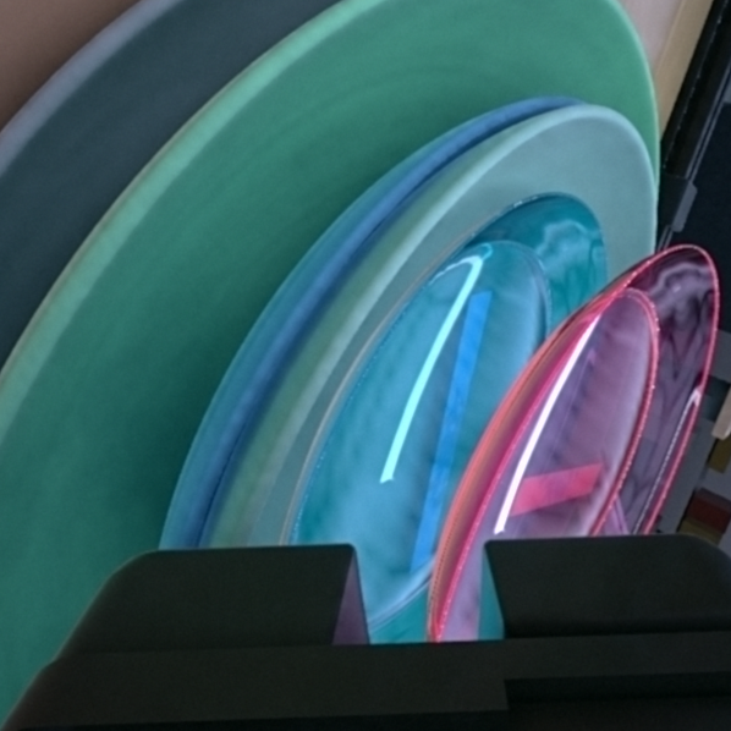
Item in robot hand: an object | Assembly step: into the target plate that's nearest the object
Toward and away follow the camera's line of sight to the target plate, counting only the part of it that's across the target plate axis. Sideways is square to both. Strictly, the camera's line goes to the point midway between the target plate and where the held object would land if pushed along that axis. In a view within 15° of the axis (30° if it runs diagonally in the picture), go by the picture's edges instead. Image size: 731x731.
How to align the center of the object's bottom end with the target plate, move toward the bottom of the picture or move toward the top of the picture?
down

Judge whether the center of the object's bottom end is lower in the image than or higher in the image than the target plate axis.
higher

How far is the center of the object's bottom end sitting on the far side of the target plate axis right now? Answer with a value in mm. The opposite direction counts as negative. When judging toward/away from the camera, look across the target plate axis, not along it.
27.3

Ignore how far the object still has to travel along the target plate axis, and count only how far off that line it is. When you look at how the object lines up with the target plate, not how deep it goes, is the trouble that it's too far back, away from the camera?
Yes

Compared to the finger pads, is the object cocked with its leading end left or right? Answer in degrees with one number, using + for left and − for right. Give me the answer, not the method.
47

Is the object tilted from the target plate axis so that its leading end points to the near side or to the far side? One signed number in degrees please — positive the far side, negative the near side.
5

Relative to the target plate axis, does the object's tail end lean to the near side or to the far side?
near side

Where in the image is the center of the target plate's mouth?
(502, 483)

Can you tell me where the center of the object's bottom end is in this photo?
(561, 481)

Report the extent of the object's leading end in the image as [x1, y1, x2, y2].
[423, 282, 656, 673]

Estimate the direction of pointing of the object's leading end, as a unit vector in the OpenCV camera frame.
[-0.75, -0.34, 0.57]

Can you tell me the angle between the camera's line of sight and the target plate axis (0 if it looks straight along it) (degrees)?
72°

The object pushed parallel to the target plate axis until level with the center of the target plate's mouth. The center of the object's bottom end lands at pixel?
(539, 470)

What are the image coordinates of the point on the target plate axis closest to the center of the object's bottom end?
(525, 497)
